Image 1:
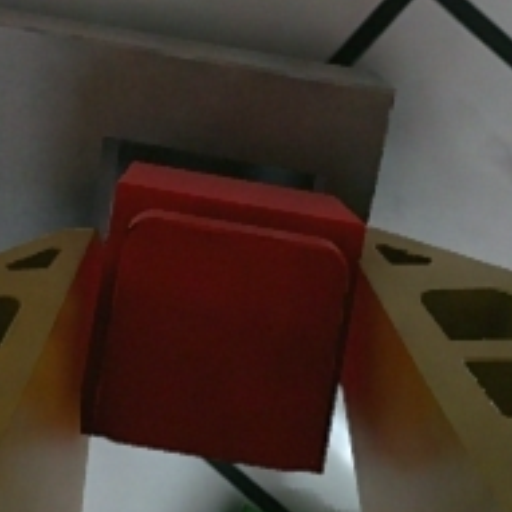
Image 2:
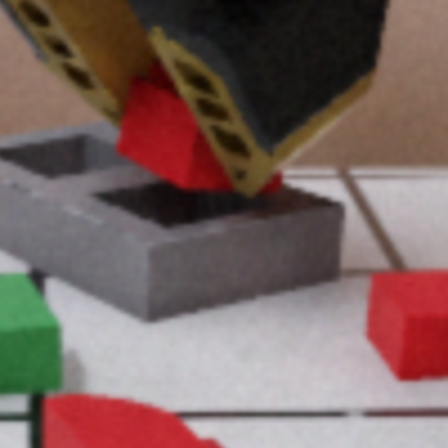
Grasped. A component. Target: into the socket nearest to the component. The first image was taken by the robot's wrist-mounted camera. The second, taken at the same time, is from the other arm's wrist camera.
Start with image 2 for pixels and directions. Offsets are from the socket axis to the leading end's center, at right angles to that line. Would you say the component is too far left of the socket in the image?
No

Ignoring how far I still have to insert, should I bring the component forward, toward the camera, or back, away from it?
I should bring it back.

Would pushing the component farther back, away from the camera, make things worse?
No

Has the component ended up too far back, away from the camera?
No

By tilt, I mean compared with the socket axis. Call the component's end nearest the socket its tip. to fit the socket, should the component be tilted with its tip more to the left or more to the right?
right

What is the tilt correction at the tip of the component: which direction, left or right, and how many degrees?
Right, 10°

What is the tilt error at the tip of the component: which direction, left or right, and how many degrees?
Left, 10°
